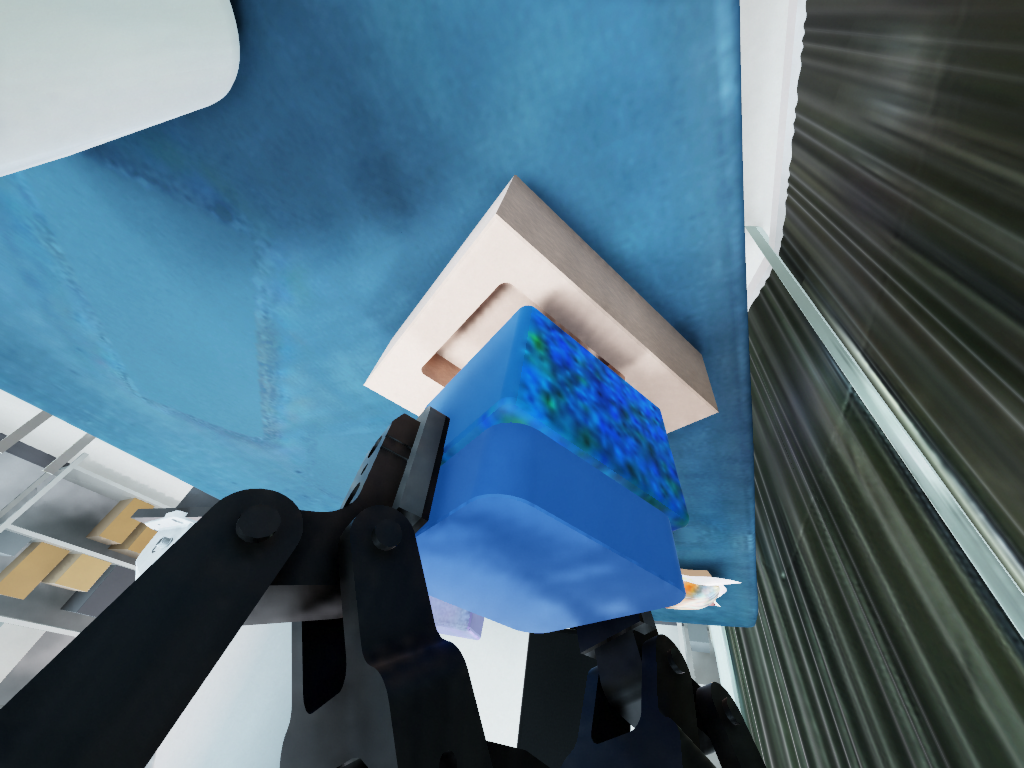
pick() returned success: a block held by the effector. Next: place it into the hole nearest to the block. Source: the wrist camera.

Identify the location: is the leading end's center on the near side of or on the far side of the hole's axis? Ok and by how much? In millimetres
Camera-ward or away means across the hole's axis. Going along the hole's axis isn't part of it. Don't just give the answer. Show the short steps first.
Leading end at (536, 410), hole at (517, 375)
Gap along the axis ≈ 22.6 mm
Pushed straight in, it lands at (542, 369)
Its miss has a component of 10.2 px to the near side
Scale that way ≈ 1.66 px/mm
Offset = 10.2 / 1.66 = 6.1 mm
=> Near side, 6.1 mm
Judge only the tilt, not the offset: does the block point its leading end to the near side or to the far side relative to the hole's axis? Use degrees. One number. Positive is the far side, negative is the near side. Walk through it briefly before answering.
If it were straight, the block would be seen about 51° from end-on
It's seen about 45° from end-on
Its rear end leans 51 - 45 = 6° to the near side, so its leading end points to the far side
=> 6
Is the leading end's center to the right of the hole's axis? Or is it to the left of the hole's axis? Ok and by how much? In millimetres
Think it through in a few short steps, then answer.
Leading end at (536, 410), hole at (517, 375)
Gap along the axis ≈ 22.6 mm
Pushed straight in, it lands at (542, 369)
Its miss has a component of 23.8 px right
Scale that way ≈ 2.35 px/mm
Offset = 23.8 / 2.35 = 10.1 mm
=> Right, 10.1 mm
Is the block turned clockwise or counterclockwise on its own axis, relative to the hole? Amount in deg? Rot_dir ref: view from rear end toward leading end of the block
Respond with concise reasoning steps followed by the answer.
Across its leading end, its midline runs from (466, 363) to (596, 451)
Matched to the hole, that would run from (467, 362) to (595, 452)
So it's rolled about 1° counterclockwise
=> Counterclockwise, 1°
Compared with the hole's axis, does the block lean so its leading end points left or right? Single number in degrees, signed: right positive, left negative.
-2
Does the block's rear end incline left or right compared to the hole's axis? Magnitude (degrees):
Right, 2°
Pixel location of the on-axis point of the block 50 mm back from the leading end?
(523, 540)
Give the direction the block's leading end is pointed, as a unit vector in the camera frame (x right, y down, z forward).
[0.12, -0.65, 0.75]
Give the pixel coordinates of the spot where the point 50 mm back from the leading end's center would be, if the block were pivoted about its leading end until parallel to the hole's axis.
(516, 547)
